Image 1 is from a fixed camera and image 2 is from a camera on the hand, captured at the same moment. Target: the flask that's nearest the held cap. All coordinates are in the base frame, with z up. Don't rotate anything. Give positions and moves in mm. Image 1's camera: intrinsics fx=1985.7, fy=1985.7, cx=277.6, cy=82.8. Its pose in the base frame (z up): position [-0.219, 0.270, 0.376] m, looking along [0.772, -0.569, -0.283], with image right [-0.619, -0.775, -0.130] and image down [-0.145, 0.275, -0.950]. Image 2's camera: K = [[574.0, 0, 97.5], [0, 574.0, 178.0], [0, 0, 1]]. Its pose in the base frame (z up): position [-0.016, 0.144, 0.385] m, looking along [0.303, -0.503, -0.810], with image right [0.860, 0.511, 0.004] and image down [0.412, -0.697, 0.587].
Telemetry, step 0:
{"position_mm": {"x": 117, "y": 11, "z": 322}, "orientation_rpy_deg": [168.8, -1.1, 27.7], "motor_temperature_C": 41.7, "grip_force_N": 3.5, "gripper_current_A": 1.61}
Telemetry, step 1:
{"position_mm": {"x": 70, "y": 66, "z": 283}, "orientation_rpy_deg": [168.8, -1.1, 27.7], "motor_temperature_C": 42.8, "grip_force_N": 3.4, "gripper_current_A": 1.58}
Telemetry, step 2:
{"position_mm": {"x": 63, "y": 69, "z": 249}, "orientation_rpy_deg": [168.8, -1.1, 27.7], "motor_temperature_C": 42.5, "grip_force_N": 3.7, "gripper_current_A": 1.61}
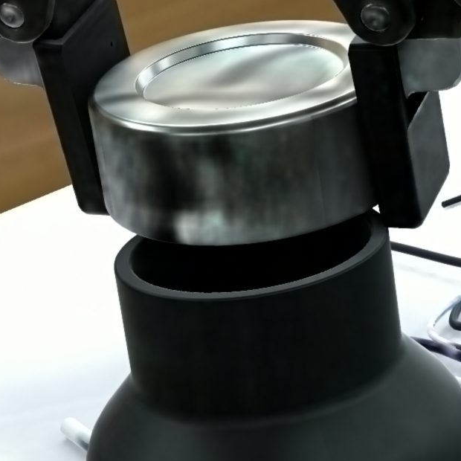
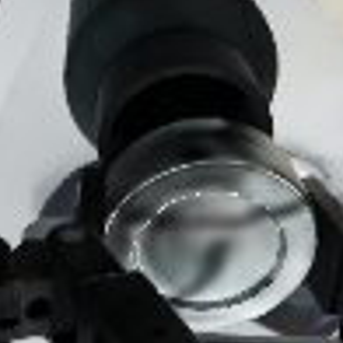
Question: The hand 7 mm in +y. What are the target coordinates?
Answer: {"x": 63, "y": 76, "z": 249}
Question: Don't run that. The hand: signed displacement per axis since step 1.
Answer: {"x": -7, "y": 3, "z": -34}
